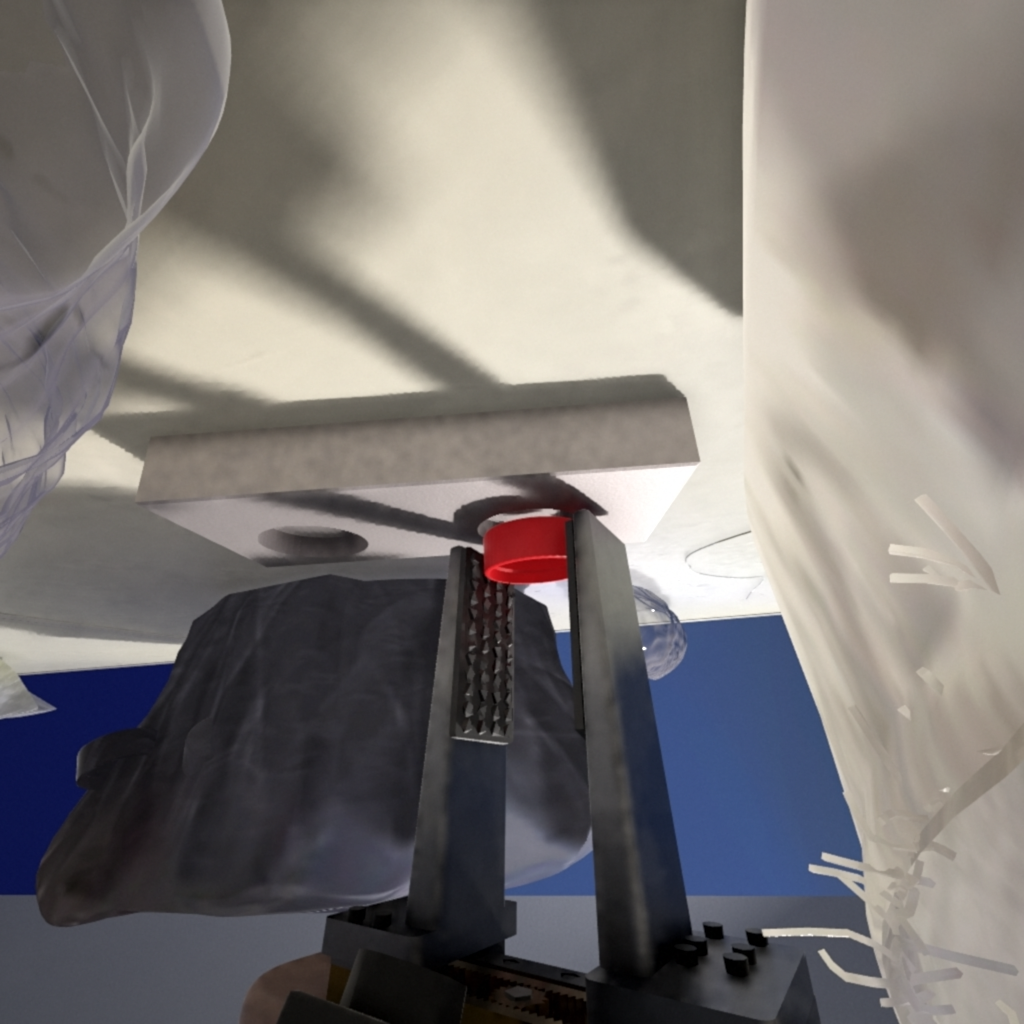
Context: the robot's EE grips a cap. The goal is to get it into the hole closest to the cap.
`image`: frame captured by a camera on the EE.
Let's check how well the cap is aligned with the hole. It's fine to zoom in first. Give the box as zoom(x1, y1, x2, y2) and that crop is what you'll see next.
zoom(440, 470, 630, 660)
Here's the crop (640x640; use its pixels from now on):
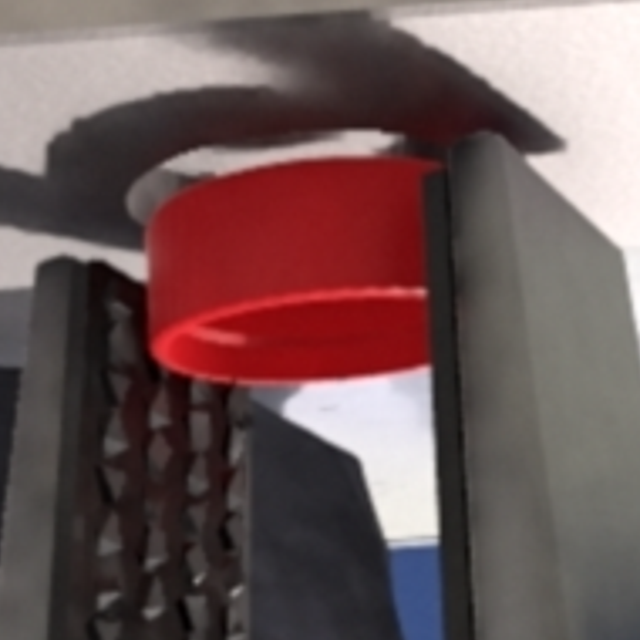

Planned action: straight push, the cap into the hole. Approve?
No. Shift the cap 2 mm left and 3 mm away from the camera. Then slide it straight in.
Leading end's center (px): (321, 213)
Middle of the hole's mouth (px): (302, 195)
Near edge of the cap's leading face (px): (317, 150)
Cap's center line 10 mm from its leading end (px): (330, 325)
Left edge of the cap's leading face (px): (146, 226)
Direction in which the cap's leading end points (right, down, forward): [-0.06, -0.93, 0.36]
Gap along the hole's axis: 3 mm
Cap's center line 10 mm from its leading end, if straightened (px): (330, 325)
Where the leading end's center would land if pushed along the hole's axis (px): (318, 181)
